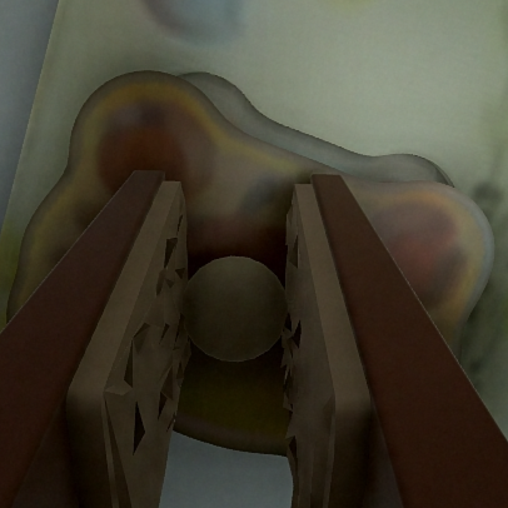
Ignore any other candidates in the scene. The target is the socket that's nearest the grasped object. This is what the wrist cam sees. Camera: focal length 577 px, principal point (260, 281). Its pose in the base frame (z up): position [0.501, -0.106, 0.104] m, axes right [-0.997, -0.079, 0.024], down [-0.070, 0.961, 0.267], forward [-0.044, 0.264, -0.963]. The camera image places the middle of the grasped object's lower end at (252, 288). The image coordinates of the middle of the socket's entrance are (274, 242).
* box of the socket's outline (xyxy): [91, 74, 455, 389]
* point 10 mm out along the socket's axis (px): (277, 256)
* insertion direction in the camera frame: [-0.02, -0.27, 0.96]
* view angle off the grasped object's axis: 7.9°
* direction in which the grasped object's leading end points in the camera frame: [-0.02, -0.13, 0.99]
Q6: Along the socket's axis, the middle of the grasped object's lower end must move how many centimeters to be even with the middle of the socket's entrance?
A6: Hard to tell from nearly end-on: about 1.20 to 2.30 cm. A side view would help.
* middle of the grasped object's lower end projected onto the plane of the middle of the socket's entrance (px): (250, 253)
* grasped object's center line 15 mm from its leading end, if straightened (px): (253, 325)
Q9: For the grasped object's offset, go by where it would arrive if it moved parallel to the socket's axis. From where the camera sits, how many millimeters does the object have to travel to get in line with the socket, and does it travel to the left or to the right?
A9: 4.0 mm, to the right
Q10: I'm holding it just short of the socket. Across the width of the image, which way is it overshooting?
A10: To the left.
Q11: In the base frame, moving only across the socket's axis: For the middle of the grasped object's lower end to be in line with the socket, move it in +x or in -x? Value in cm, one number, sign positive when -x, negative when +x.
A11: 0.39
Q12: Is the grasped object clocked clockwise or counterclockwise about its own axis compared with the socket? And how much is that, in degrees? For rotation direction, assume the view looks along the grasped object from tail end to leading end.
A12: counterclockwise, 0.1°
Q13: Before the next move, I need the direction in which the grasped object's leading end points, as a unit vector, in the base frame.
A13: [-0.02, 0.14, -0.99]
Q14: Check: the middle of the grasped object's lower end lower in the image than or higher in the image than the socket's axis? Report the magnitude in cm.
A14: lower, 0.19 cm
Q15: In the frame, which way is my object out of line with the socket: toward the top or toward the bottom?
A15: bottom
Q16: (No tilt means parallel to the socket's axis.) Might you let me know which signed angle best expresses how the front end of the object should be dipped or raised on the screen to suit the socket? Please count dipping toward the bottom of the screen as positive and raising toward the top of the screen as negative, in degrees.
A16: -8.2°
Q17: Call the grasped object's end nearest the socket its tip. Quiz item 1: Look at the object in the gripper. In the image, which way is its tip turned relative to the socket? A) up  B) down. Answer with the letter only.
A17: B
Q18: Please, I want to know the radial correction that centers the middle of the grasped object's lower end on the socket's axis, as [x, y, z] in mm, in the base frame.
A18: [-3.9, -2.2, 0.0]
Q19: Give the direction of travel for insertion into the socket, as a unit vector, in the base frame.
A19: [0.00, 0.00, -1.00]
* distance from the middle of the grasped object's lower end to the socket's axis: 0.44 cm
